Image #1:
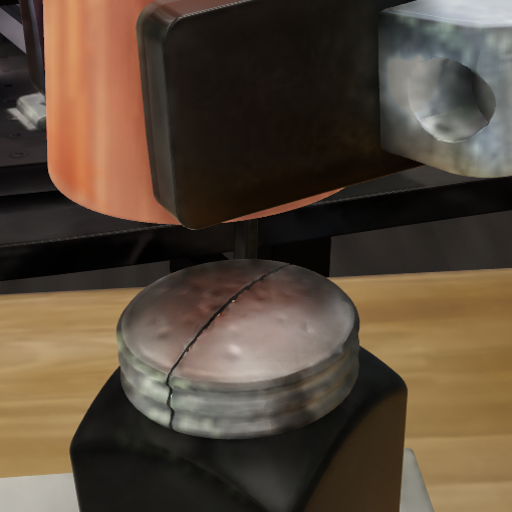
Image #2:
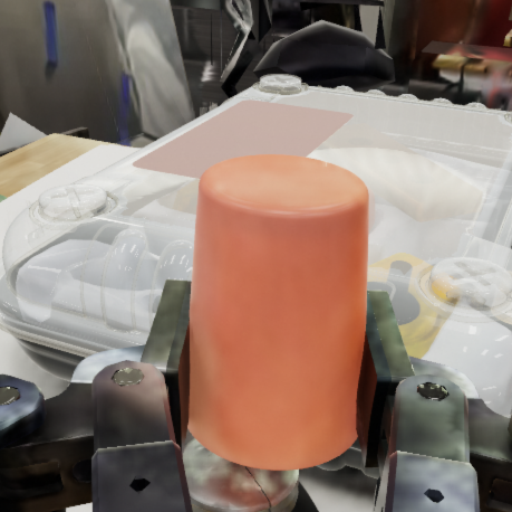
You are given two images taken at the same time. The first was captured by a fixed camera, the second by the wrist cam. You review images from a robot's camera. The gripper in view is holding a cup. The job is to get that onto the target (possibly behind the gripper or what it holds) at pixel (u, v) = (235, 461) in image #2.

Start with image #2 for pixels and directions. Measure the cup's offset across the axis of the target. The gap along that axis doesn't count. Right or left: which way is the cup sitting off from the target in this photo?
right
